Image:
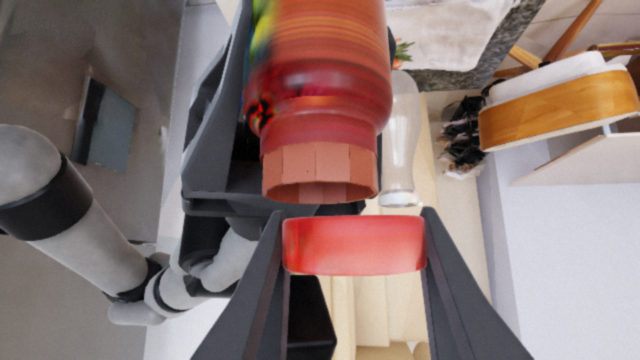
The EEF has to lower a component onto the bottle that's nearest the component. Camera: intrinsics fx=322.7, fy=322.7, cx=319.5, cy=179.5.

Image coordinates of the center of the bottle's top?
[319, 194]

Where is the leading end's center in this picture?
[352, 217]

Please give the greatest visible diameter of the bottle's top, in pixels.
116 px

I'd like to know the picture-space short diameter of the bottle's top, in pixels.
24 px

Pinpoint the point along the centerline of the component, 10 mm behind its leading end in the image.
[352, 247]

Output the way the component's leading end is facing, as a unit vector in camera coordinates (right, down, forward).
[-0.02, -0.99, 0.15]

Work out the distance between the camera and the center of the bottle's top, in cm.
11.5 cm

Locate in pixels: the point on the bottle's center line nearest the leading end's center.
[319, 219]

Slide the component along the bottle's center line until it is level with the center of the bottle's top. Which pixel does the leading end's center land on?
[351, 192]

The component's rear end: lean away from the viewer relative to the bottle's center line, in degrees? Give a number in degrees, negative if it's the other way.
5.6

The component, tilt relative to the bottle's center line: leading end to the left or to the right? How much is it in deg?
left, 0.2 deg
